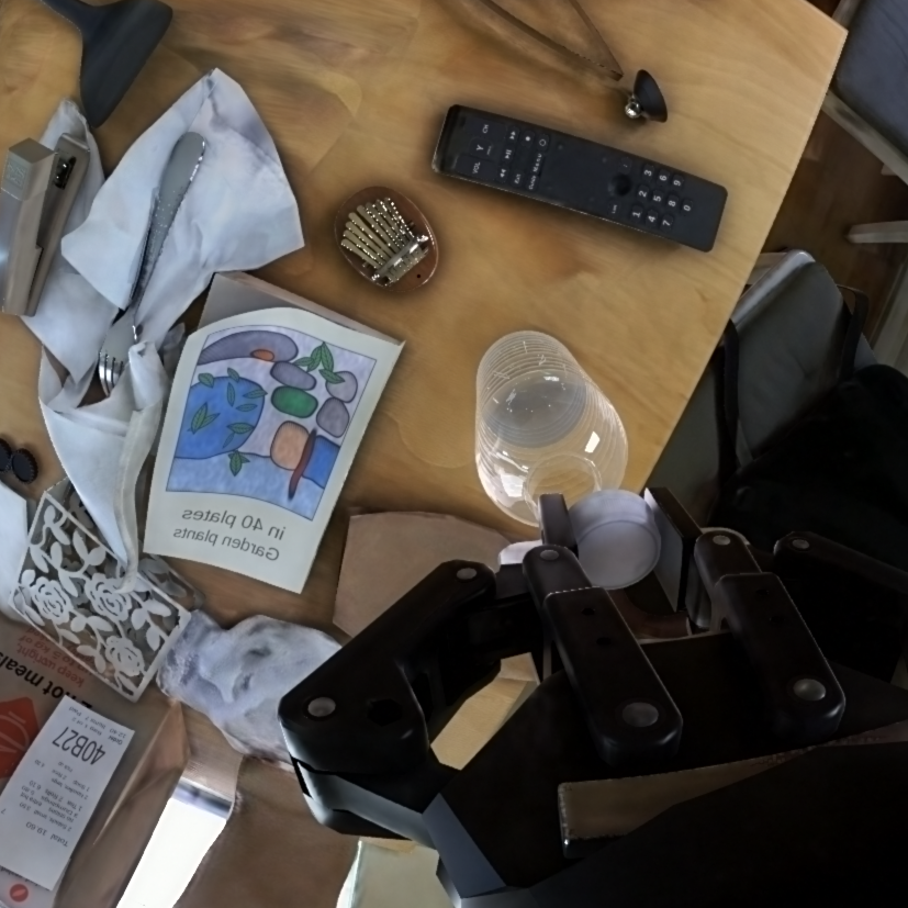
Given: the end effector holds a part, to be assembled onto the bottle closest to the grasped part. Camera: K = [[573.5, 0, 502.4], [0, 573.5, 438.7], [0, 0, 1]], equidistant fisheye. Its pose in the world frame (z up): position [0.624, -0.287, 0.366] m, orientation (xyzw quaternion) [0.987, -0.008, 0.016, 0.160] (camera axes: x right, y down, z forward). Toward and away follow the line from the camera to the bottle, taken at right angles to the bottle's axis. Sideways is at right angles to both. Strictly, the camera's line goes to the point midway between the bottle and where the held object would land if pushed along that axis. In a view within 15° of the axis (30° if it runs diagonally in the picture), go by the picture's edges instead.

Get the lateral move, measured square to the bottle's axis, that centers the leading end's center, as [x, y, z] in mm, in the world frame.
[-8.0, -2.5, 0.0]
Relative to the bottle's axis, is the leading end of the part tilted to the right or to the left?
right
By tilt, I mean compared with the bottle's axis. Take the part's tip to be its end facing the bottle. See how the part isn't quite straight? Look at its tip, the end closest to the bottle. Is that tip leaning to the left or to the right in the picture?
Right
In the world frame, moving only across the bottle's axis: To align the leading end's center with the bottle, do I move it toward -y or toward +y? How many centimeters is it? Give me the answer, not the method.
-y, 0.25 cm
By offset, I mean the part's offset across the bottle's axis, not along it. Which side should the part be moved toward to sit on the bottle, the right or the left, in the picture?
left
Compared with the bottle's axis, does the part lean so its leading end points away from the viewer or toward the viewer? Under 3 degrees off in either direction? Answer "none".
toward
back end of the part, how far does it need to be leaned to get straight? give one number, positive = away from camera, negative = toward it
-8°
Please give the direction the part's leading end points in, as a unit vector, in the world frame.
[0.01, 0.15, -0.99]
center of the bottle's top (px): [563, 489]
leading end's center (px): [607, 529]
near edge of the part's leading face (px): [593, 492]
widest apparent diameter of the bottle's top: 79 px
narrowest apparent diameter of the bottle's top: 72 px
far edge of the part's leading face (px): [619, 564]
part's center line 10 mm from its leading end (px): [613, 551]
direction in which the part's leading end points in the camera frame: [-0.02, -0.46, 0.89]
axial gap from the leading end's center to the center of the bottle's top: 3.56 cm
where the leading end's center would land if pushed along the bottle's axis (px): [586, 482]
